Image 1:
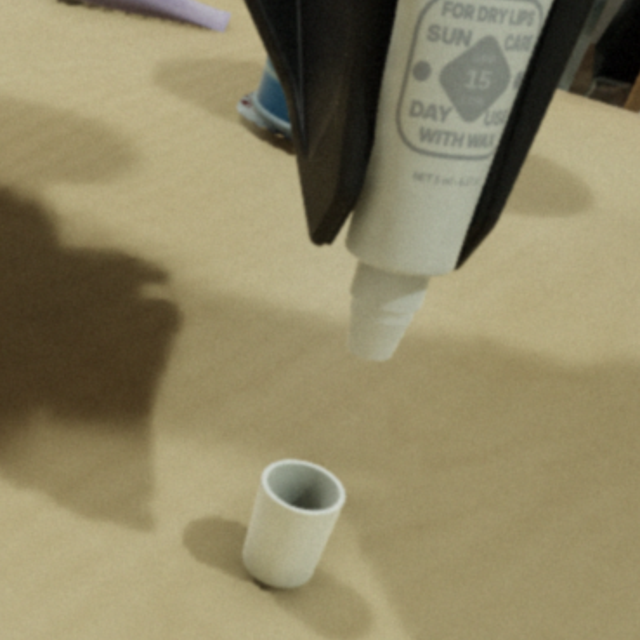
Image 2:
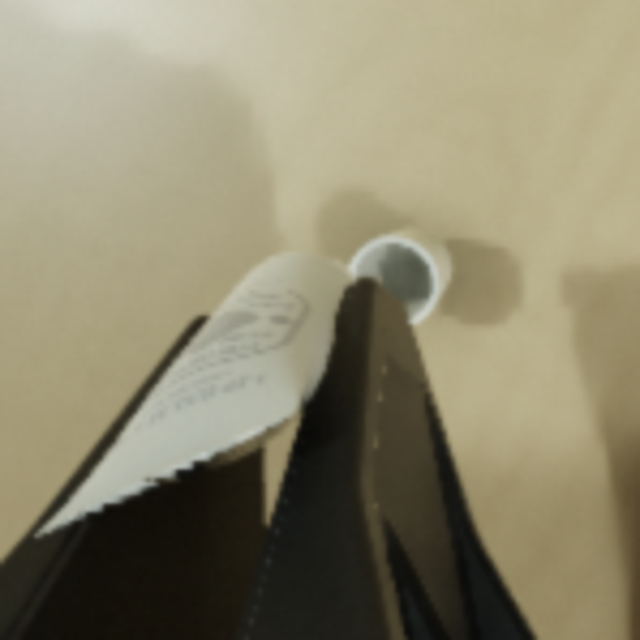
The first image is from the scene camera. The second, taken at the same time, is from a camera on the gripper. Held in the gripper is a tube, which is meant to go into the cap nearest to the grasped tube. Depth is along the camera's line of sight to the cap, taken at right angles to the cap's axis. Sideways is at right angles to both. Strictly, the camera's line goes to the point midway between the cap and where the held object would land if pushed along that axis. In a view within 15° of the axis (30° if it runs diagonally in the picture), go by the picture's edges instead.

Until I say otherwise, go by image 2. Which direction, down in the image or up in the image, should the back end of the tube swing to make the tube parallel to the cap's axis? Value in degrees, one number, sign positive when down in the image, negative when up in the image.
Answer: -6

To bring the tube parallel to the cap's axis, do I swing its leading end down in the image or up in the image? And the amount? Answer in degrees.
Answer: down, 6 degrees

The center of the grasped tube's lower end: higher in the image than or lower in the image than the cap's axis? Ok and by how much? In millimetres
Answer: higher, 4.8 mm

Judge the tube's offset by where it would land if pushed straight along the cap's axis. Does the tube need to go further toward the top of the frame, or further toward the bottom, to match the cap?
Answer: Further toward the bottom

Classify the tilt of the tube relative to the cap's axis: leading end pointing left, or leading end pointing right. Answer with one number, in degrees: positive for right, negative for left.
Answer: -1

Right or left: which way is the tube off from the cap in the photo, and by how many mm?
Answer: Left, 2.7 mm

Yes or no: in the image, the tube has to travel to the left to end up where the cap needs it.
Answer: No

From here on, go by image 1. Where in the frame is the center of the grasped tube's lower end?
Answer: [367, 353]

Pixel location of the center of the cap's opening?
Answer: [303, 486]

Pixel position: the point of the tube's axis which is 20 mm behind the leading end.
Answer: [406, 226]

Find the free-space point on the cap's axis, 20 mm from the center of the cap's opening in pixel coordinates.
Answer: [334, 392]

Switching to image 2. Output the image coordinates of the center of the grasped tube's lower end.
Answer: [330, 282]

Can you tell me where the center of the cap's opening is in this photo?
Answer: [393, 282]

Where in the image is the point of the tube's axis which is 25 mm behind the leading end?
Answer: [282, 336]

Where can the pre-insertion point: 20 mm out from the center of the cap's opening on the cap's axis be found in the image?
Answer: [367, 304]

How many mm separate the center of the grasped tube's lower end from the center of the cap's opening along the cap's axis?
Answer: 31.0 mm

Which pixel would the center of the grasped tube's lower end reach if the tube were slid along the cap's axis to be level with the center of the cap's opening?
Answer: [376, 253]

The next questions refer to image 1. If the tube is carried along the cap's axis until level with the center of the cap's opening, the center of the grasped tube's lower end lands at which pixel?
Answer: [315, 506]
